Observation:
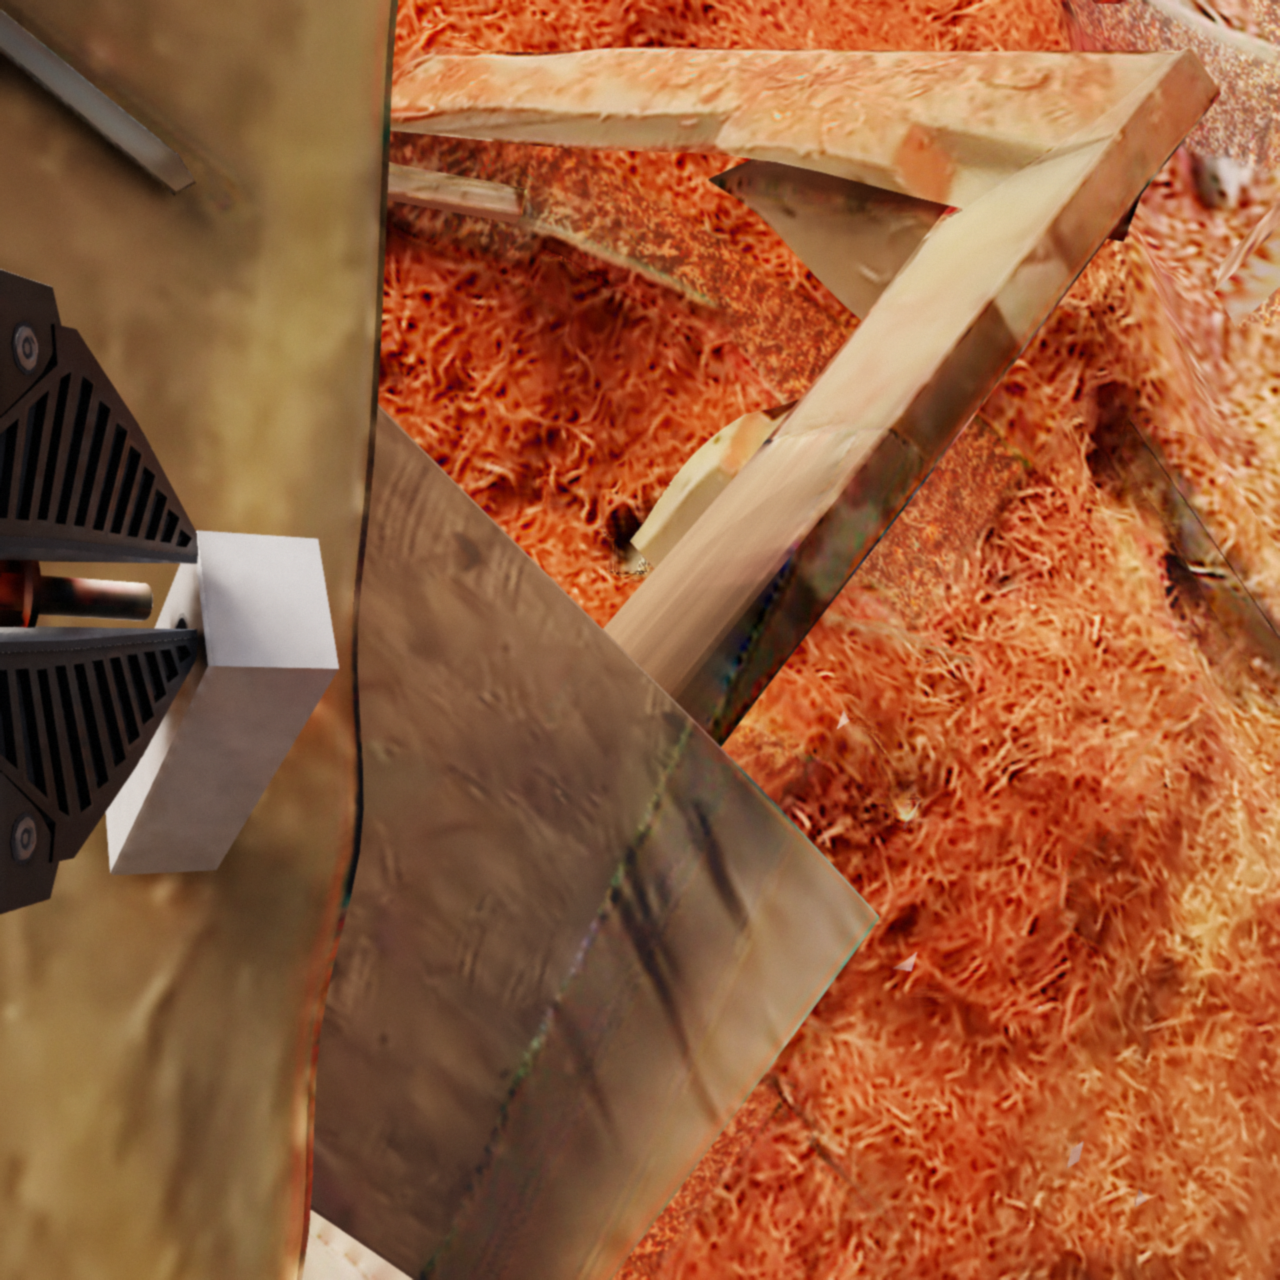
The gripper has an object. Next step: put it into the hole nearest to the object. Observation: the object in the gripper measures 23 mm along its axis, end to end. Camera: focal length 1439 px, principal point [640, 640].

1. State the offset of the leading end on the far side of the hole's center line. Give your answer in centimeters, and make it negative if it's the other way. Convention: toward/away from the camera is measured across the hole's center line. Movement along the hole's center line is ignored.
0.46
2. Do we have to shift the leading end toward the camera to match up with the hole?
Yes
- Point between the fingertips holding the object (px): [100, 594]
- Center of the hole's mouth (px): [180, 650]
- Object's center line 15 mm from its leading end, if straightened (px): [40, 597]
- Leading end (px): [147, 602]
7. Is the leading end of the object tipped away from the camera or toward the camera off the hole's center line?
Away
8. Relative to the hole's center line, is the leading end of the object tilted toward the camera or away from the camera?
Away
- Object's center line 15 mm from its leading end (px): [43, 597]
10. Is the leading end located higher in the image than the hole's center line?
Yes
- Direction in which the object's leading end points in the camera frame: [0.78, 0.03, 0.62]
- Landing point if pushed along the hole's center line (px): [174, 603]
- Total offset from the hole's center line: 0.83 cm
